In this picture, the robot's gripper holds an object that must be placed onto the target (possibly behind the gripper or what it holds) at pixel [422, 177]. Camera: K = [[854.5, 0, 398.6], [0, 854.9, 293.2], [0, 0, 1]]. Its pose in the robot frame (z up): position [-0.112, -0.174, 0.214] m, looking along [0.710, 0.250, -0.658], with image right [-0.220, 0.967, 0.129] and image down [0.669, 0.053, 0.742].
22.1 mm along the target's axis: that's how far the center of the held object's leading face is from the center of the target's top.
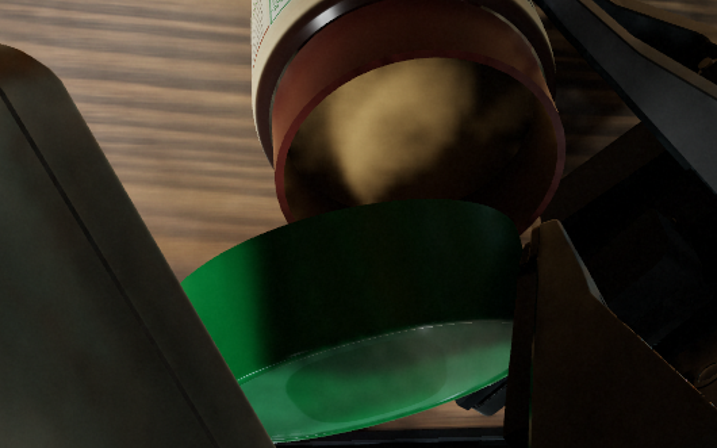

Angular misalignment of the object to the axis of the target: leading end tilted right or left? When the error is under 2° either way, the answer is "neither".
Left

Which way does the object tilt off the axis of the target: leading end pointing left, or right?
Left

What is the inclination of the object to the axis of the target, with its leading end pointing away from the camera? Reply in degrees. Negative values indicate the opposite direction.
-22

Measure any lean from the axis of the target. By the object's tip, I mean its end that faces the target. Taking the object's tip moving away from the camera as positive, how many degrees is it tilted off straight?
-22°
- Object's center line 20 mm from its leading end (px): (372, 387)

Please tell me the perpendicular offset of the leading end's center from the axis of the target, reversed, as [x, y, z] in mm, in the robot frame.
[-10.0, 15.7, 0.0]

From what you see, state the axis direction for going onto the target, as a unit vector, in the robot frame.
[0.00, 0.00, -1.00]
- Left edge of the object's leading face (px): (172, 332)

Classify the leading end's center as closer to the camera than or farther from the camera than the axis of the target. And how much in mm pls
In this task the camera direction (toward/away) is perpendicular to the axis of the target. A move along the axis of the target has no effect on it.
Farther, 4.3 mm

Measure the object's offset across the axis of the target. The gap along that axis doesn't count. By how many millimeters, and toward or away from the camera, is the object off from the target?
4.3 mm away from the camera.
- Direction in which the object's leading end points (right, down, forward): [-0.25, -0.91, 0.33]
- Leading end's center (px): (346, 286)

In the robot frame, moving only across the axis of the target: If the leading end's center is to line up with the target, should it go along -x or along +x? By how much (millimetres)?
-x, 10.0 mm

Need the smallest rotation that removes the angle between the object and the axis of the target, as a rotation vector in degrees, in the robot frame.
[12, -19, 0]
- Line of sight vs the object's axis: 69°

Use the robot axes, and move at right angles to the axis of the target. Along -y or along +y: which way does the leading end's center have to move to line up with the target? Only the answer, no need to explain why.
+y
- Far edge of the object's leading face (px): (357, 337)
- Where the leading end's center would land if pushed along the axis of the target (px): (337, 207)
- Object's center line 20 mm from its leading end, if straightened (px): (356, 371)
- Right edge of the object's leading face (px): (517, 241)
